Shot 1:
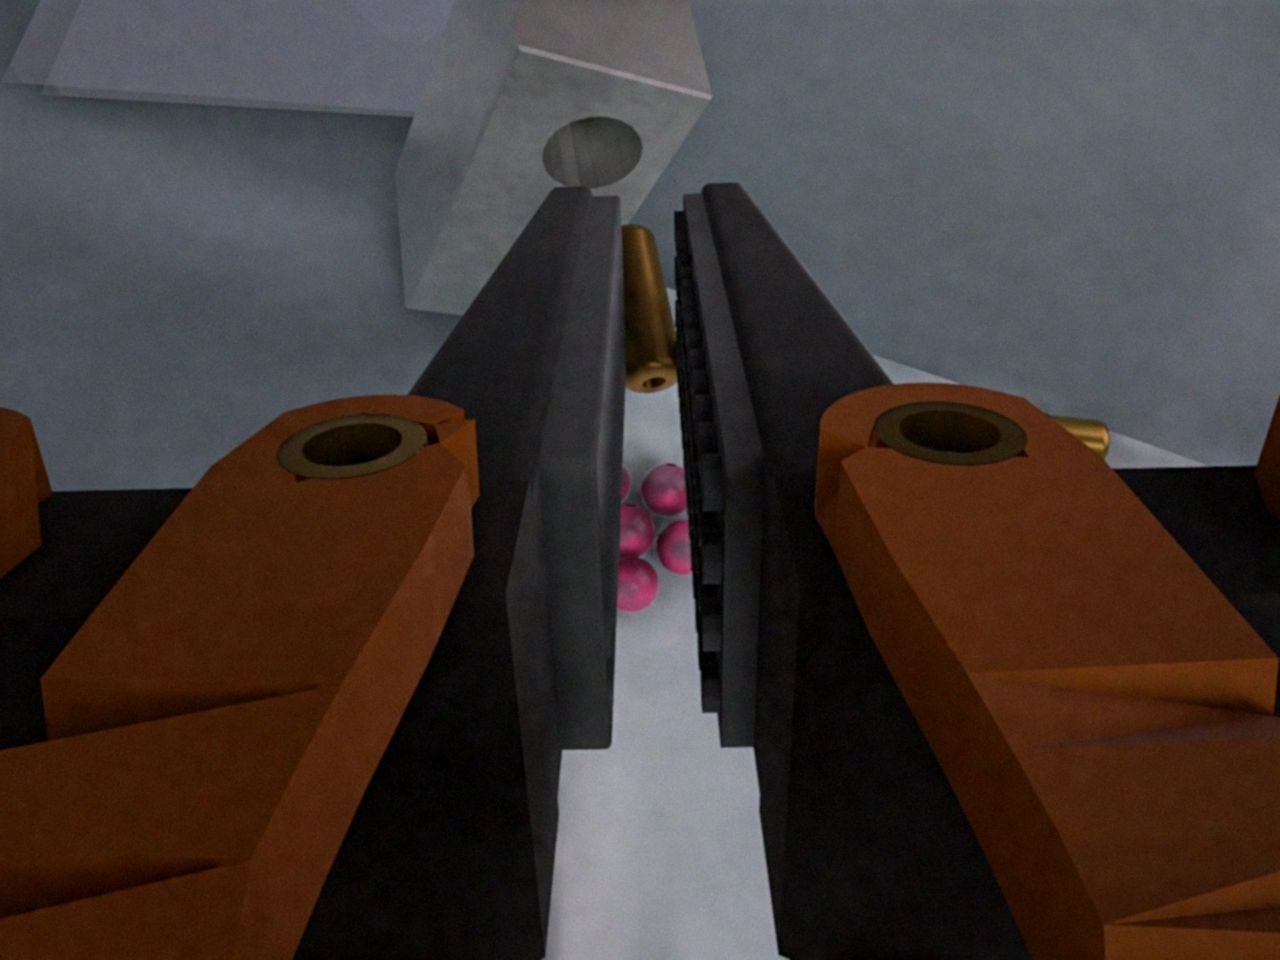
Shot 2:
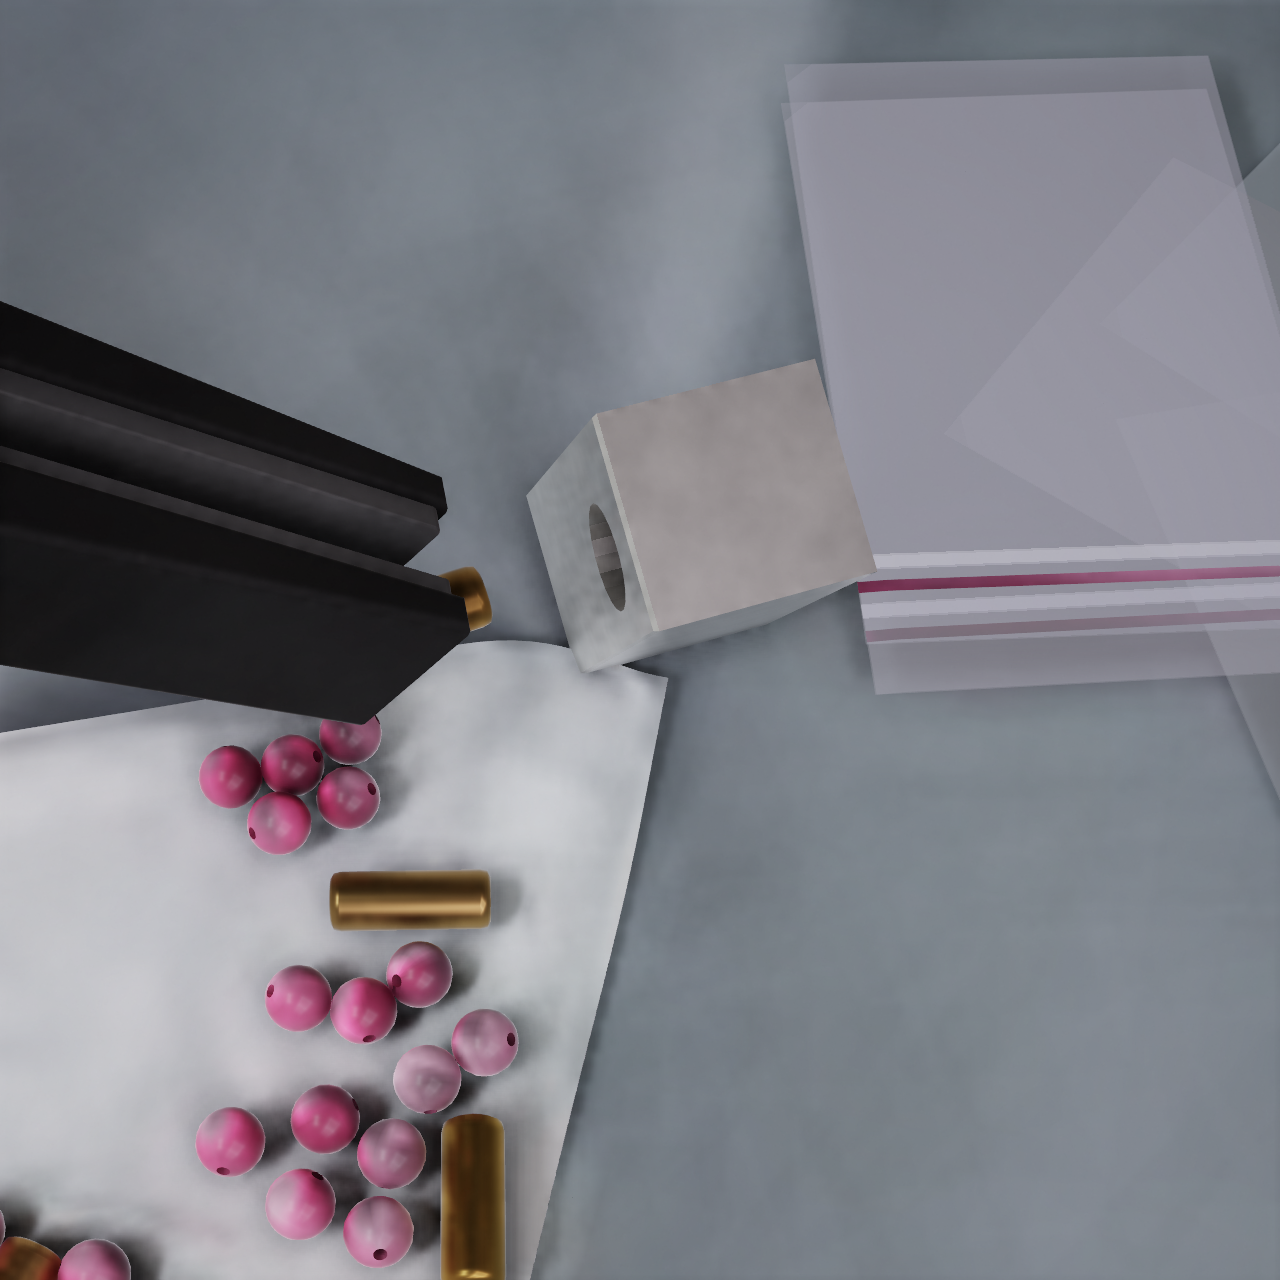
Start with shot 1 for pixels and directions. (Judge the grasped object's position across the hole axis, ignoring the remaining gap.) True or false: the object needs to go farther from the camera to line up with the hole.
True
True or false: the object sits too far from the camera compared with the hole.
False
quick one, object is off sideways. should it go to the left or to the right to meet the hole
to the left
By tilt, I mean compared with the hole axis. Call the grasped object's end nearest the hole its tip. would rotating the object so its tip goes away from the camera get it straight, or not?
yes
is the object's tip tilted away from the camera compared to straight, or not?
no
